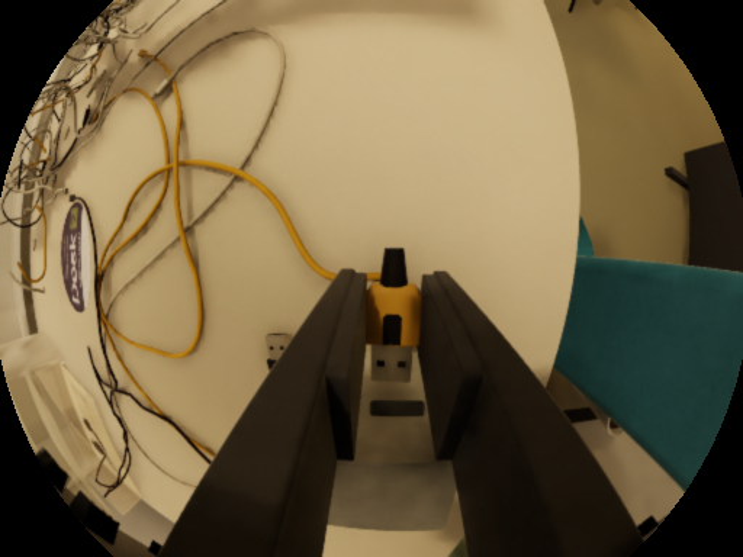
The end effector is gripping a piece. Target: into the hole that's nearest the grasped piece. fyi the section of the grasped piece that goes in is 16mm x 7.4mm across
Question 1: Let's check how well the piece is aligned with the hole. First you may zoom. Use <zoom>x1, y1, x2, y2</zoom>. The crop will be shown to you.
<zoom>200, 180, 490, 470</zoom>
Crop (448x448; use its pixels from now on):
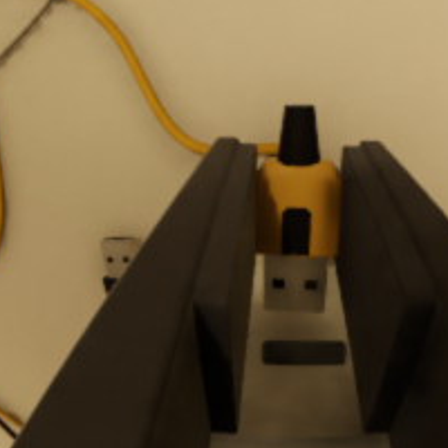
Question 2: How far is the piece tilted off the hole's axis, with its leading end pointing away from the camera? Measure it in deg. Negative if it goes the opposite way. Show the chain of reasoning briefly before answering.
If it were straight, the piece would be seen about 62° from end-on
It's seen about 59° from end-on
Its rear end leans 62 - 59 = 3° closer to the camera, so its leading end points farther from the camera
Answer: +3
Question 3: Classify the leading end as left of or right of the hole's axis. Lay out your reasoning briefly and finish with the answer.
Leading end at (294, 306), hole at (303, 352)
Gap along the axis ≈ 9.4 mm
Pushed straight in, it lands at (294, 344)
Its miss has a component of 9.8 px left
Scale that way ≈ 4.92 px/mm
Offset = 9.8 / 4.92 = 2.0 mm
Answer: Left
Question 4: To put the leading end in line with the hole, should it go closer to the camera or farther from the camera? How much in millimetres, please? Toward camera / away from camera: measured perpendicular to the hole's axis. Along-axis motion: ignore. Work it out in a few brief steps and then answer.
Leading end at (294, 306), hole at (303, 352)
Gap along the axis ≈ 9.4 mm
Pushed straight in, it lands at (294, 344)
Its miss has a component of 8.0 px farther from the camera
Scale that way ≈ 2.68 px/mm
Offset = 8.0 / 2.68 = 3.0 mm
Answer: Closer, 3.0 mm
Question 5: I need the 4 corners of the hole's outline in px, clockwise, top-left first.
(262, 339), (346, 340), (349, 365), (257, 364)
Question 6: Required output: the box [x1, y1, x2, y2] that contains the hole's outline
[257, 339, 349, 365]
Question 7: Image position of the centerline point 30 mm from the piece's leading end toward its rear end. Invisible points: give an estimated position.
(298, 156)
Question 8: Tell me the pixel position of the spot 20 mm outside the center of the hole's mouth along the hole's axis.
(305, 263)
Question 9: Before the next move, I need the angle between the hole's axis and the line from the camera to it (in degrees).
55°
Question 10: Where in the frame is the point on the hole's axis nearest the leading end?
(304, 313)
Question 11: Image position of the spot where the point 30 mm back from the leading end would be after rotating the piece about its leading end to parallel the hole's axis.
(293, 155)
